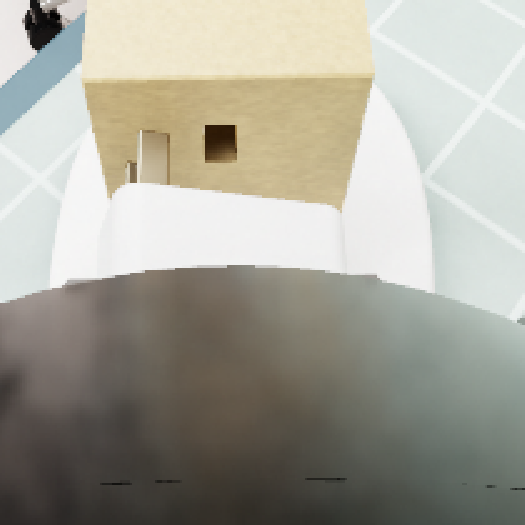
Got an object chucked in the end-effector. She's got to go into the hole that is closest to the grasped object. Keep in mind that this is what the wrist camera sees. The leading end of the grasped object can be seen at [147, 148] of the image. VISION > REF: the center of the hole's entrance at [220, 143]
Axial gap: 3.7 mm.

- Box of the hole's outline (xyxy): [203, 124, 237, 162]
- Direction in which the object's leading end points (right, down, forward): [-0.02, -0.83, 0.55]
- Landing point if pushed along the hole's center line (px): [148, 132]
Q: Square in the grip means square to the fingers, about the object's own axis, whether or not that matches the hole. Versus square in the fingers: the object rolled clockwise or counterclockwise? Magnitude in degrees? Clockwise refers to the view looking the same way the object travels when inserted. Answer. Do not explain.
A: Clockwise, 16°
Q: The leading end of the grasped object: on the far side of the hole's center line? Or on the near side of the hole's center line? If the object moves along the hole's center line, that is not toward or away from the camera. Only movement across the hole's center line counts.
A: Near side
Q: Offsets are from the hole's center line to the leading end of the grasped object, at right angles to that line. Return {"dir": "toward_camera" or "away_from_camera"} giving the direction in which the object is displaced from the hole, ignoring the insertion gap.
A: {"dir": "toward_camera"}
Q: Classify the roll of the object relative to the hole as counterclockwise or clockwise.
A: Clockwise
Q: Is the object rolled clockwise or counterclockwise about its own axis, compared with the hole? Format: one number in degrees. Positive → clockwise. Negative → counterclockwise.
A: 16
